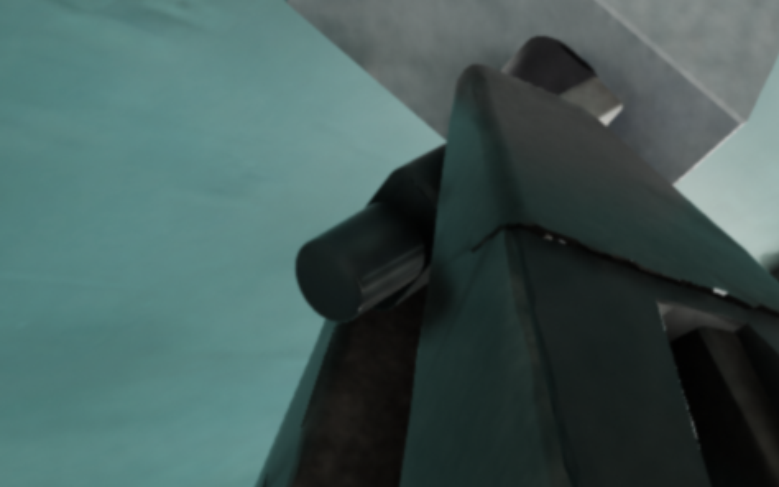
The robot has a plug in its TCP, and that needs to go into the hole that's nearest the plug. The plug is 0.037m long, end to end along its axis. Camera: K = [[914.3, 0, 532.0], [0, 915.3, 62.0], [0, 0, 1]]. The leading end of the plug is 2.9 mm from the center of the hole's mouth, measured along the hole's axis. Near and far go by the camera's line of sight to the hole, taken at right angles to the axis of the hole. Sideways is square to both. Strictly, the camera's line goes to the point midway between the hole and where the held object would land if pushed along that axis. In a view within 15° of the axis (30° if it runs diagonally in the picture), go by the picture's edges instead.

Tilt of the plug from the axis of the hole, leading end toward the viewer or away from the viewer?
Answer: away

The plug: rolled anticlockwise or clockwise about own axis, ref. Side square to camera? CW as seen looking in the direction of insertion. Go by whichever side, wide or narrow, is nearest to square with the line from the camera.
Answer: anticlockwise

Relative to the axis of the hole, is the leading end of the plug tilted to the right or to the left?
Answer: right

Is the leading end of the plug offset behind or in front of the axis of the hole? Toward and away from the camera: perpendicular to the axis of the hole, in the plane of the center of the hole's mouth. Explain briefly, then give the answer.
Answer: Leading end at [576, 127], hole at [535, 102]
Gap along the axis ≈ 2.9 mm
Pushed straight in, it lands at [586, 113]
Its miss has a component of 24.2 px toward the viewer
Scale that way ≈ 7.11 px/mm
Offset = 24.2 / 7.11 = 3.4 mm
=> in front
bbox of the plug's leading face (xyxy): [531, 74, 624, 177]
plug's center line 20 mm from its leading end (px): [464, 196]
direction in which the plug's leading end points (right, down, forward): [0.52, -0.24, 0.82]
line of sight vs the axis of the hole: 41 degrees
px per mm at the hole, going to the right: 9.1
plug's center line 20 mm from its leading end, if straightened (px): [487, 245]
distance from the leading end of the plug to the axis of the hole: 6.1 mm
